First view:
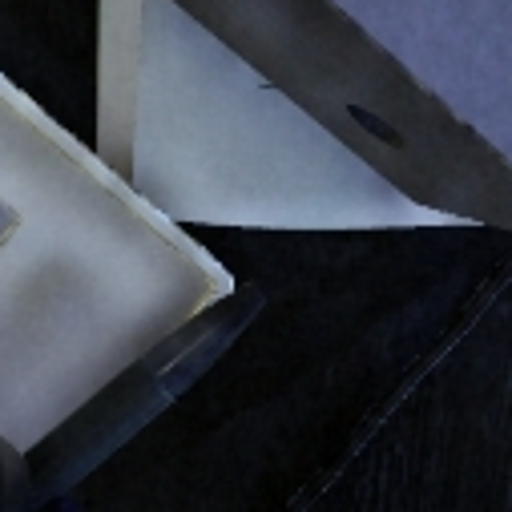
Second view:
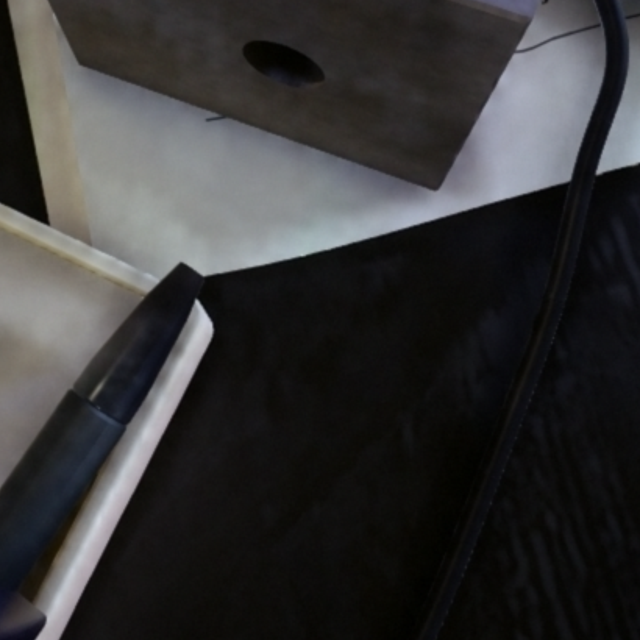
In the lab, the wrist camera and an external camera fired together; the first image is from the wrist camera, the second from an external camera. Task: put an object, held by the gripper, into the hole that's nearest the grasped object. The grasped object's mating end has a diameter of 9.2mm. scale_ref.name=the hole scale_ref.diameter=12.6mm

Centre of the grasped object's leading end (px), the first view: (259, 290)
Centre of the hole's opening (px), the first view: (377, 128)
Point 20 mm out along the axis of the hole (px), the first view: (304, 226)
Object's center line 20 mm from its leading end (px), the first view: (165, 370)
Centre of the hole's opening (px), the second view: (283, 65)
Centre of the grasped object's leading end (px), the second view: (192, 269)
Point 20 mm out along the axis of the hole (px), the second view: (231, 189)
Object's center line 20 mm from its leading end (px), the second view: (106, 396)
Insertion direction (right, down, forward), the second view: [0.38, -0.90, 0.24]
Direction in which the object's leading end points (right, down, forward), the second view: [0.56, -0.82, 0.13]
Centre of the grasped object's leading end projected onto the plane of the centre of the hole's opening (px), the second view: (281, 59)
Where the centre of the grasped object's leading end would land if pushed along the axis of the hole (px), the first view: (381, 127)
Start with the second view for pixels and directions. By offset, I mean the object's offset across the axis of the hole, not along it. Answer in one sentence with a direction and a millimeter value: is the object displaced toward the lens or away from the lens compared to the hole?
It is displaced 2 mm toward the lens.
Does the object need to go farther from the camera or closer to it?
Farther from the camera, by 2 mm.
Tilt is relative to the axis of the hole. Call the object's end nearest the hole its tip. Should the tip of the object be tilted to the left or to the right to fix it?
The tip should be tilted to the left.
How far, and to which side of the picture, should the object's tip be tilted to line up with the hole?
12° to the left
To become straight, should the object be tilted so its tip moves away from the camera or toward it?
It should be tilted so its tip moves away from the camera.
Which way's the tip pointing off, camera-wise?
Toward the camera.
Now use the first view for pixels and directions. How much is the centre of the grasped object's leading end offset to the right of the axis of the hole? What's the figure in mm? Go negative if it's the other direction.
0
